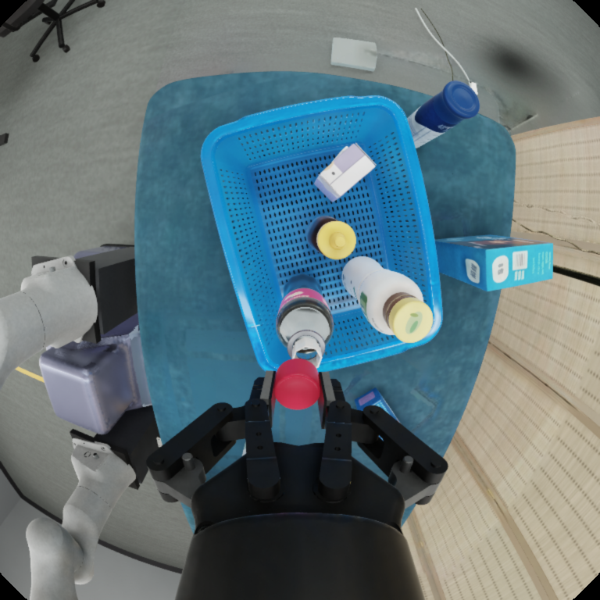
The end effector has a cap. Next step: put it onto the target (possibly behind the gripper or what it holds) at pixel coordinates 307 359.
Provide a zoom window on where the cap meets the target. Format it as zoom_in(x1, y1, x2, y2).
zoom_in(230, 310, 330, 410)
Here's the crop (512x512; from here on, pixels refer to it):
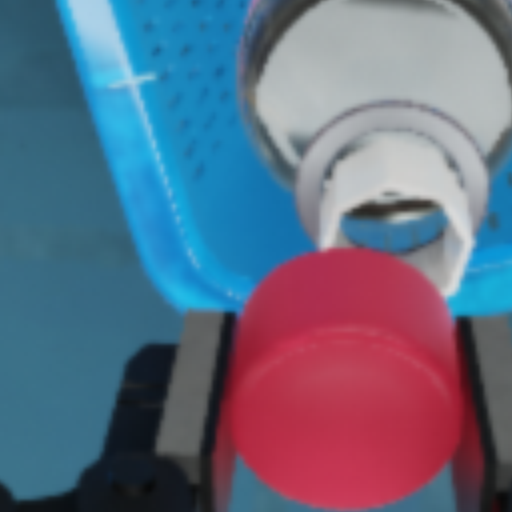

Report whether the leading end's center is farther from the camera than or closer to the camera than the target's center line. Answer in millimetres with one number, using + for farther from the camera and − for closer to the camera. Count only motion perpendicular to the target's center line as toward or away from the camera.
-3.2

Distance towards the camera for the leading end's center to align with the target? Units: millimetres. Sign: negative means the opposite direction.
-3.2

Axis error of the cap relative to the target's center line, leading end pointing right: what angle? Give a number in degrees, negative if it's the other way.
0.2

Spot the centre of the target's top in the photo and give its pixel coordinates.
(396, 251)

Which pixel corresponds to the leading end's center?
(346, 340)

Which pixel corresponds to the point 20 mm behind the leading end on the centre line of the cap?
(345, 426)

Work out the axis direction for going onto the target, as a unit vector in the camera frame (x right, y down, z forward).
[-0.01, -0.27, 0.96]

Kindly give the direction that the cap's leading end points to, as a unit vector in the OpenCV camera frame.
[-0.01, -0.30, 0.95]

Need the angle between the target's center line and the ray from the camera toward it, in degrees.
27.8°

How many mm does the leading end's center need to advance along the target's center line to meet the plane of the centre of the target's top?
32.4 mm

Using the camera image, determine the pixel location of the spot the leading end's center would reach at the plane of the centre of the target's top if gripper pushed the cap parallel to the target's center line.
(346, 235)

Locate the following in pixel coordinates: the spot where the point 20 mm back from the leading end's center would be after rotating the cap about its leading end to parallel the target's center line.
(345, 421)
